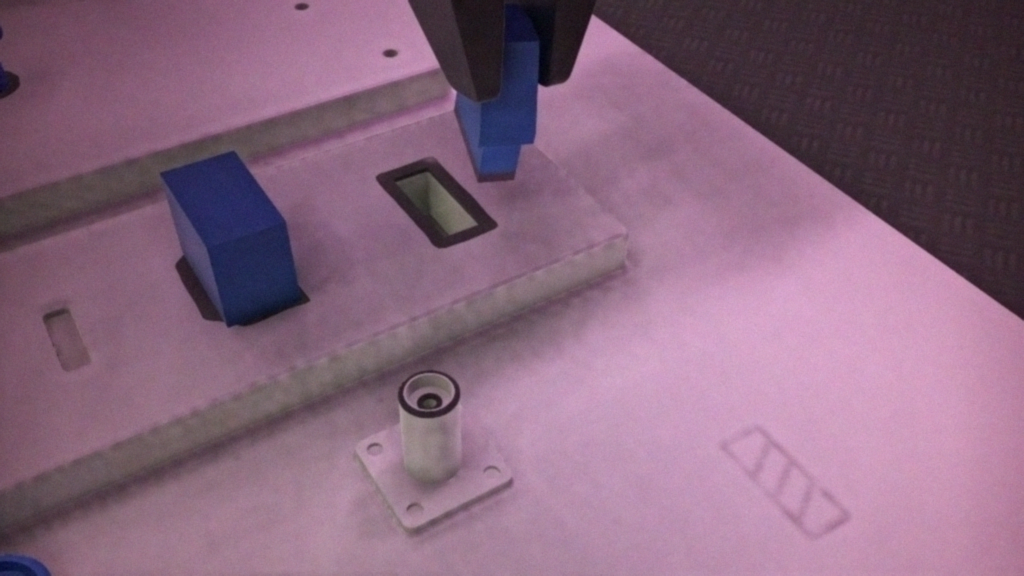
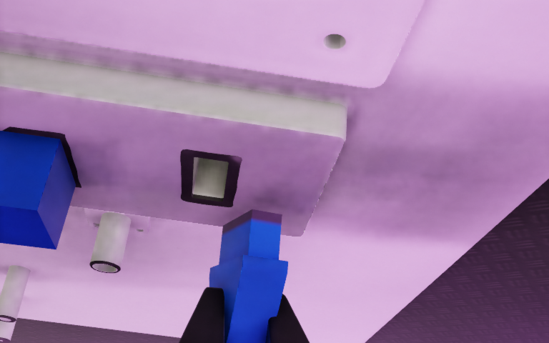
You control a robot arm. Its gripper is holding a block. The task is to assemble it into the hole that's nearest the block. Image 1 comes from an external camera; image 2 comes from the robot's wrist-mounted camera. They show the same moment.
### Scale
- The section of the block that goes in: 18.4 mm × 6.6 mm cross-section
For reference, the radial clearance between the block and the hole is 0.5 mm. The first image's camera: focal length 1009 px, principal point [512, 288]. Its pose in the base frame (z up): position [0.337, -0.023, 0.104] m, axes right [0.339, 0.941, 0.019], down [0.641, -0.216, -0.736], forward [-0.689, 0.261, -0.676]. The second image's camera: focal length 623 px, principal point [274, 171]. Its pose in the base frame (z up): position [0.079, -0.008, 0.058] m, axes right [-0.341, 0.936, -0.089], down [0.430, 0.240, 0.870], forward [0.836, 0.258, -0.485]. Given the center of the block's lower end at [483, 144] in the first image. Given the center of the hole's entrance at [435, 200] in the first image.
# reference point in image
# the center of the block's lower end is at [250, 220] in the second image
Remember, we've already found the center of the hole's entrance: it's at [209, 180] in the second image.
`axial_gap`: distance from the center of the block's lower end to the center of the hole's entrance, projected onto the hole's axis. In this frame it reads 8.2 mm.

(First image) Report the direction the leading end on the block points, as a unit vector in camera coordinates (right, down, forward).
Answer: [-0.15, 0.63, 0.76]

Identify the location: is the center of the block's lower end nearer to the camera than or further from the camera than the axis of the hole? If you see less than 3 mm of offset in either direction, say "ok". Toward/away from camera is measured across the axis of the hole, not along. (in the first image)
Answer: Further

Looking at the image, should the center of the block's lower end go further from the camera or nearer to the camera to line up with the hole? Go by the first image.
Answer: Nearer

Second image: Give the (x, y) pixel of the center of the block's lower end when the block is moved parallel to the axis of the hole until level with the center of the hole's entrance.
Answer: [254, 186]

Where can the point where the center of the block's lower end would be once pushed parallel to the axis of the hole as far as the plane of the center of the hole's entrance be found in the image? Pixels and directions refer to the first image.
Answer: [483, 182]

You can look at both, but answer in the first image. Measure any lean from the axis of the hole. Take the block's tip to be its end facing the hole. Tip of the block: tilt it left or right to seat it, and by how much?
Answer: Right by 7°

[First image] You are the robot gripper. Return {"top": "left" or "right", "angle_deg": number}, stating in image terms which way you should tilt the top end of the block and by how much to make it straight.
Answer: {"top": "left", "angle_deg": 7}

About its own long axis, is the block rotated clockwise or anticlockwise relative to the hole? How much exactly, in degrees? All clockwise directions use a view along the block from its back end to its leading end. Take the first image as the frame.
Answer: 16° clockwise

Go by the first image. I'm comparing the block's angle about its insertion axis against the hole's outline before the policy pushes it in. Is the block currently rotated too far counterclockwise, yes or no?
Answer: No.

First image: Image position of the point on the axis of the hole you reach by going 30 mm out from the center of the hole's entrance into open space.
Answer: [429, 49]

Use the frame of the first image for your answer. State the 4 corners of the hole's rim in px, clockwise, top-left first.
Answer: [391, 179], [427, 166], [481, 223], [443, 237]

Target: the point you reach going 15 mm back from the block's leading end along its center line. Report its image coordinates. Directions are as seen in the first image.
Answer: [495, 77]

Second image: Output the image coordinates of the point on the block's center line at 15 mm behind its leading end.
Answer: [244, 290]

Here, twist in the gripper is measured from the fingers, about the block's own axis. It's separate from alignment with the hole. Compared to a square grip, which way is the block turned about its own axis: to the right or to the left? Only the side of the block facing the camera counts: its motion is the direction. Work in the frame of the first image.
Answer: Left

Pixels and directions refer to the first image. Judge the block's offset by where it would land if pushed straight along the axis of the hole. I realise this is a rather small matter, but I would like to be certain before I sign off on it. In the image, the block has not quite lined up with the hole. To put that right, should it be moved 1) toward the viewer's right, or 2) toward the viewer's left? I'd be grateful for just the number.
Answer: 2

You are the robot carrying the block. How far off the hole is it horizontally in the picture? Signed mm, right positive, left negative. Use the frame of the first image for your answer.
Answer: +8.6 mm

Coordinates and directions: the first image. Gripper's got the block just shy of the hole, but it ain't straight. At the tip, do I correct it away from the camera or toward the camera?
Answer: Toward

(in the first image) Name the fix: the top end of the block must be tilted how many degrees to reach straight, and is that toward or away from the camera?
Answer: 8 degrees away from the camera

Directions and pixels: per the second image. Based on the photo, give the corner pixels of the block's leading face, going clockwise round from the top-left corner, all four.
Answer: [222, 225], [252, 209], [282, 214], [249, 230]
